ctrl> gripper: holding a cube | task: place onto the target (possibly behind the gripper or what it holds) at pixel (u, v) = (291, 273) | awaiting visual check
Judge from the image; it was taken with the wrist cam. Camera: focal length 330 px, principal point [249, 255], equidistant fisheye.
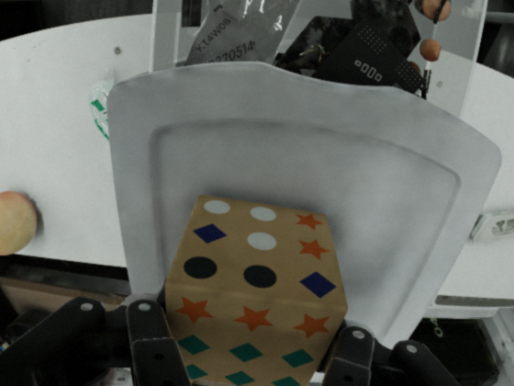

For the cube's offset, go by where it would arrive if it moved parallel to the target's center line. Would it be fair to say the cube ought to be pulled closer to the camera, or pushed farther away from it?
pushed
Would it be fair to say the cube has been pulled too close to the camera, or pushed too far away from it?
pulled
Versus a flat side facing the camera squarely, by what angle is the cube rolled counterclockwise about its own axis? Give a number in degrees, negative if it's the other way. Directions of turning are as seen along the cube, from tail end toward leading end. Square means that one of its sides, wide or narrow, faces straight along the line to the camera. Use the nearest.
-5.0
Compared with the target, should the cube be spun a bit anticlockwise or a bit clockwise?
anticlockwise
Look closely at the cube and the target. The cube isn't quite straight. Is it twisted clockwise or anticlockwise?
clockwise
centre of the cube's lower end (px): [254, 253]
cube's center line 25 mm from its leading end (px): [251, 289]
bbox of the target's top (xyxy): [151, 109, 467, 364]
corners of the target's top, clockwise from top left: [151, 109], [467, 159], [365, 364], [169, 345]
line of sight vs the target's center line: 41.1 degrees
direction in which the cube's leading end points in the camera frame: [0.06, -0.62, 0.78]
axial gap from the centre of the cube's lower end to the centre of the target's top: 0.28 cm
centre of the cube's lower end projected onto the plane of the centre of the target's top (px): [254, 250]
